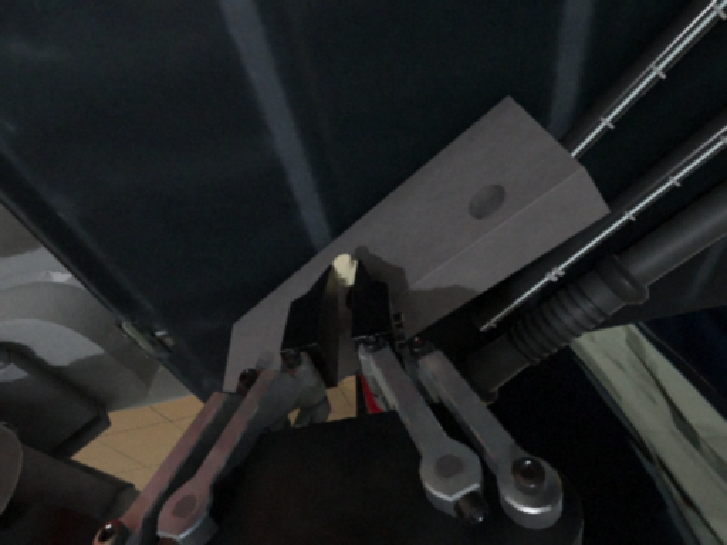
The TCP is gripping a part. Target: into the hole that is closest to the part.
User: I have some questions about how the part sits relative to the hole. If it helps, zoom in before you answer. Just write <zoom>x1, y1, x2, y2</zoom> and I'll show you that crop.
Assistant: <zoom>280, 210, 430, 360</zoom>
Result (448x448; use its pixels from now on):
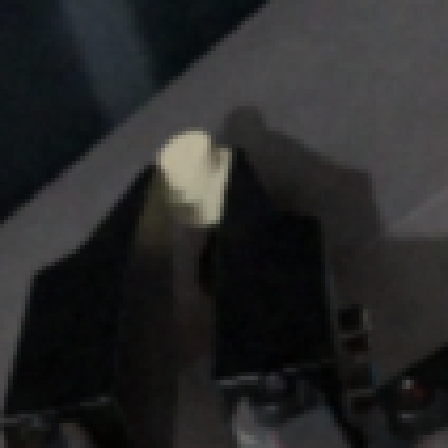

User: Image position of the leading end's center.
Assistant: [210, 200]

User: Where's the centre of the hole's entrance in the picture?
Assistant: [233, 251]

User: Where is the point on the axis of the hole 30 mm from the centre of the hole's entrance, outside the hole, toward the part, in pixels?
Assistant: [86, 153]

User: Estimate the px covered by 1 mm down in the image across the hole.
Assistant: 6.6

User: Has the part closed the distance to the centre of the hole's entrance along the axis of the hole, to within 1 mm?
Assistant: no

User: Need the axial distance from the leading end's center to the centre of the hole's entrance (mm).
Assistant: 9.8

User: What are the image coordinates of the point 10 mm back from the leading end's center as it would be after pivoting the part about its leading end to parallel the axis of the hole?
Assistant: [162, 166]

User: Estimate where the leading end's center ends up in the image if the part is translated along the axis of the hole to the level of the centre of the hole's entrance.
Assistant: [255, 231]

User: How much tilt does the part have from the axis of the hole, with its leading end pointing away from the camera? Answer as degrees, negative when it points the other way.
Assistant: 8

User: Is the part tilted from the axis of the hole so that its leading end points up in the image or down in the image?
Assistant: down

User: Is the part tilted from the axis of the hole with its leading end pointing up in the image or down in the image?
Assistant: down

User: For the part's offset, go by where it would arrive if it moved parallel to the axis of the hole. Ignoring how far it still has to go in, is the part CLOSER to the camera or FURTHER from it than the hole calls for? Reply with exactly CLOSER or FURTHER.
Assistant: CLOSER

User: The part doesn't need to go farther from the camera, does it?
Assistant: Yes, it does.

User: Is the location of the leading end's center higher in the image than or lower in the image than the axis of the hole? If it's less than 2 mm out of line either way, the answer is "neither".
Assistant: higher

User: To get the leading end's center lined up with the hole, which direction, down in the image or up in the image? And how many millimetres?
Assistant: 4.5 mm down
